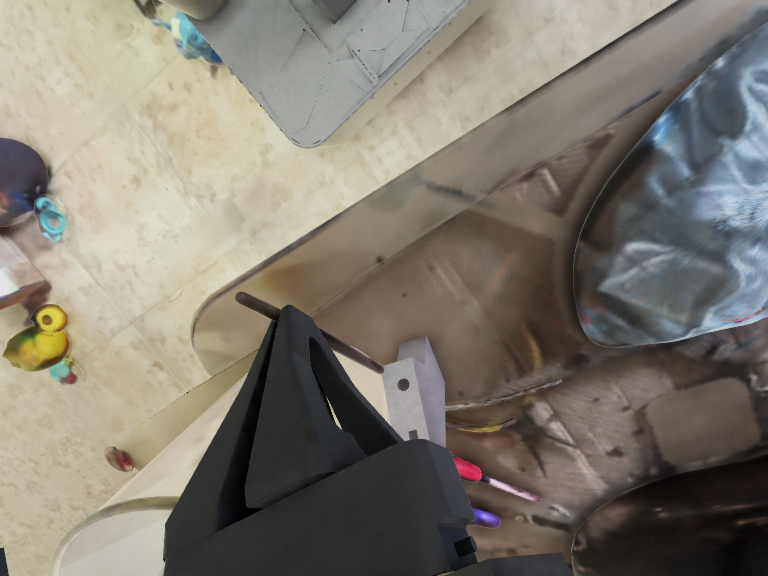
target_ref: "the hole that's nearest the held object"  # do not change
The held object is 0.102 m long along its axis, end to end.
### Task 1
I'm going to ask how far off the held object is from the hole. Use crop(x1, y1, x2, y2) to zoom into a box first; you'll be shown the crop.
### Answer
crop(350, 330, 450, 430)
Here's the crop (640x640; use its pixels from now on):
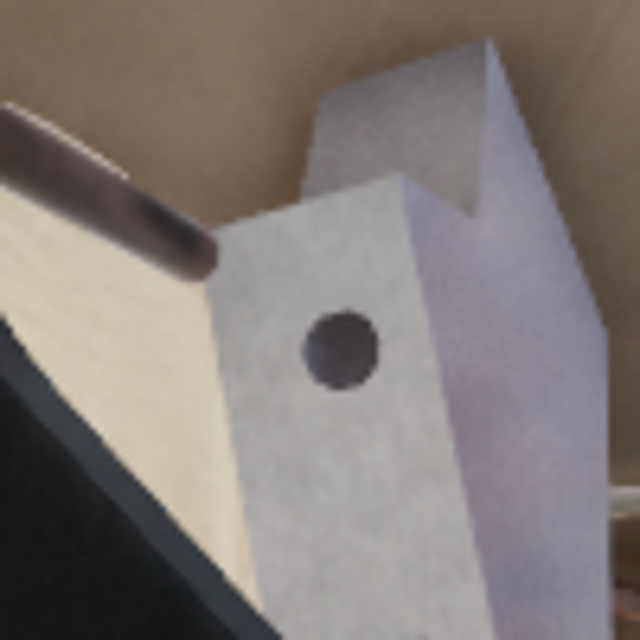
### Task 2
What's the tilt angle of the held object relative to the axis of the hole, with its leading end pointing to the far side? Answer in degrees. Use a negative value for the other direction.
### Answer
-6
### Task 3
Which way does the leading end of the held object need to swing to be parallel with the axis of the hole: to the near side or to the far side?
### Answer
far side
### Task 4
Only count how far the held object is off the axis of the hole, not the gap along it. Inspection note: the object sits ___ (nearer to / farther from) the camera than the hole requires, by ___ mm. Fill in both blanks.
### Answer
Farther from, 7 mm
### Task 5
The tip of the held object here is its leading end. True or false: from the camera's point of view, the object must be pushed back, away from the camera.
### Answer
False
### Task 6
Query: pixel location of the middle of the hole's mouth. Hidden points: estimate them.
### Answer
(341, 350)
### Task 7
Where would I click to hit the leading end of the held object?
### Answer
(205, 261)
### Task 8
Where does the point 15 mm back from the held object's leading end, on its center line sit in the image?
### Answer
(114, 213)
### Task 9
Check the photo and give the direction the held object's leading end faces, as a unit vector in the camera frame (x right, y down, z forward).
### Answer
[0.47, 0.41, 0.78]
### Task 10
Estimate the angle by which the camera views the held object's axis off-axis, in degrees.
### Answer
32
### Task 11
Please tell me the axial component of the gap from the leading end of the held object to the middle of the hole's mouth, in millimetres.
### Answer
16
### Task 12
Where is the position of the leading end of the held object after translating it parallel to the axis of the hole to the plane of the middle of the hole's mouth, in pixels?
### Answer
(279, 296)
